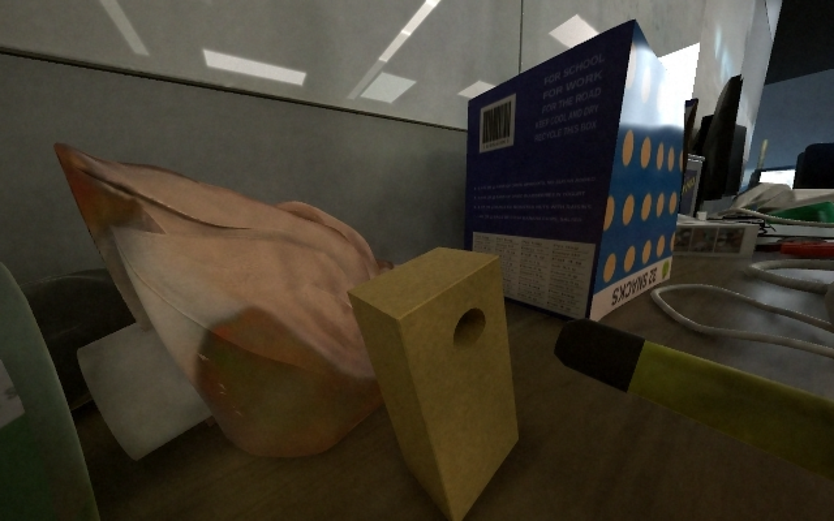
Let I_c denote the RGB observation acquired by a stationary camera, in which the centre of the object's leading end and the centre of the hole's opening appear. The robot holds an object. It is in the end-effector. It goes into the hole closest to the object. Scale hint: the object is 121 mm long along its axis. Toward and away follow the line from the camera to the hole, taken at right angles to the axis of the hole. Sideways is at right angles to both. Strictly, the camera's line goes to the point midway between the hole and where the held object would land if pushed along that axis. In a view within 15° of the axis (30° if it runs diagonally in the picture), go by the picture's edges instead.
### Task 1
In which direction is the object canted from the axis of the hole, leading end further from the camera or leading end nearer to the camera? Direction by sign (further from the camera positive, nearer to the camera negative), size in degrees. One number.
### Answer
-7
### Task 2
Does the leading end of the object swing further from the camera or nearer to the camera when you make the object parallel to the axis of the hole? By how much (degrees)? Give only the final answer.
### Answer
7° further
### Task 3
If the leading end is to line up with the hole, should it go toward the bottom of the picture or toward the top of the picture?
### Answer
down
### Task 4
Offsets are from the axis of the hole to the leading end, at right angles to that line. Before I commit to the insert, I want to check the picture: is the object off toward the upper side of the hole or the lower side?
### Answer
It's off toward the upper side in the picture.
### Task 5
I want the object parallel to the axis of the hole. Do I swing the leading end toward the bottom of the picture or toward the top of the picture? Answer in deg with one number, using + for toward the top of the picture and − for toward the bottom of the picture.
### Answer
-4
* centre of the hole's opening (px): (469, 329)
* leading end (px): (562, 336)
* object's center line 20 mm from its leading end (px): (682, 386)
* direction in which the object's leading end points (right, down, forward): [-0.68, -0.24, 0.69]
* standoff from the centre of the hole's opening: 25.3 mm
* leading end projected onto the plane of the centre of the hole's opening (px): (476, 306)
